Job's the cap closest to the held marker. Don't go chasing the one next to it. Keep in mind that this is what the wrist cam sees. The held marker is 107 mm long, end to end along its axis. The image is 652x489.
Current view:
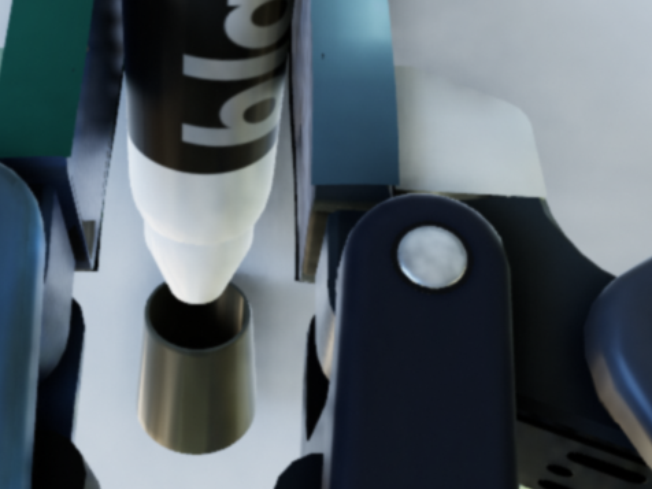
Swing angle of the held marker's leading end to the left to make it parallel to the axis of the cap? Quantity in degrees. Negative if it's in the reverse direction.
-1
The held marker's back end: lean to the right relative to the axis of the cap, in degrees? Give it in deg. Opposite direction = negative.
1
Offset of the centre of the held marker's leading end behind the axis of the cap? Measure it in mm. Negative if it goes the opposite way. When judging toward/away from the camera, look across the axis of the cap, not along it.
-2.2
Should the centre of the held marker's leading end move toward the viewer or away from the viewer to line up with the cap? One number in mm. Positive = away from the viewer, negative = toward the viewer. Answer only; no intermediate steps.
2.2
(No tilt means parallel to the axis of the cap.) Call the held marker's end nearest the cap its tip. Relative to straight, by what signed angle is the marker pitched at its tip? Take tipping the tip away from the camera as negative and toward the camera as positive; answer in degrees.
-3°
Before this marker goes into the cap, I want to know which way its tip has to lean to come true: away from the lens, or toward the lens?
Toward the lens
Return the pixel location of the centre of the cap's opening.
x=197, y=310
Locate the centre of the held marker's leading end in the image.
x=197, y=281
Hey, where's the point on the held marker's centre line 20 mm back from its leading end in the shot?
x=200, y=176
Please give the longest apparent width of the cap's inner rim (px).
98
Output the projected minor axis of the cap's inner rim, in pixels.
74
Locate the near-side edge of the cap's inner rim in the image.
x=197, y=349
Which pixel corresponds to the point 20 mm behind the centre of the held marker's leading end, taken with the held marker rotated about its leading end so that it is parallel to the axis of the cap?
x=198, y=171
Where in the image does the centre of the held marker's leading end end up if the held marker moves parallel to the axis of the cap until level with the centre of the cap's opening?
x=196, y=322
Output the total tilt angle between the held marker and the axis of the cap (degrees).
3
